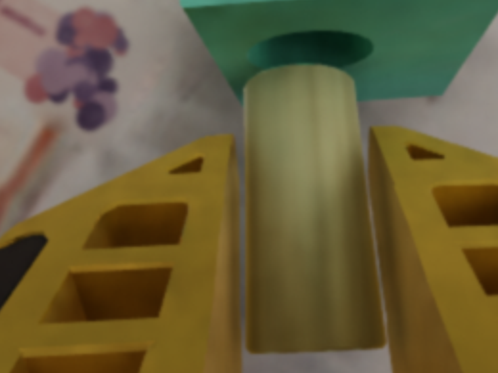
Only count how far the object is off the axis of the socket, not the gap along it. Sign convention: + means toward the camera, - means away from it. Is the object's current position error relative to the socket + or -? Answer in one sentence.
The error is -.
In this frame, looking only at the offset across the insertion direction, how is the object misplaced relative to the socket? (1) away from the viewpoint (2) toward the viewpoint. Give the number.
1
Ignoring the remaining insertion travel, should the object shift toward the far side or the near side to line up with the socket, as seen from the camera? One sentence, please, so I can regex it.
It should shift toward the near side.
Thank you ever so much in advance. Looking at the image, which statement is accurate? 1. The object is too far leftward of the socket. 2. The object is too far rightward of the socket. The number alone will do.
1
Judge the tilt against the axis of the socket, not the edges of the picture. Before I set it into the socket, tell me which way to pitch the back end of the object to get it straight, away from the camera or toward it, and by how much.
Away from the camera by 6°
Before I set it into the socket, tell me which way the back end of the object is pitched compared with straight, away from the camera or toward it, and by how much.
Toward the camera by 6°
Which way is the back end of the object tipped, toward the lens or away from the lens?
Toward the lens
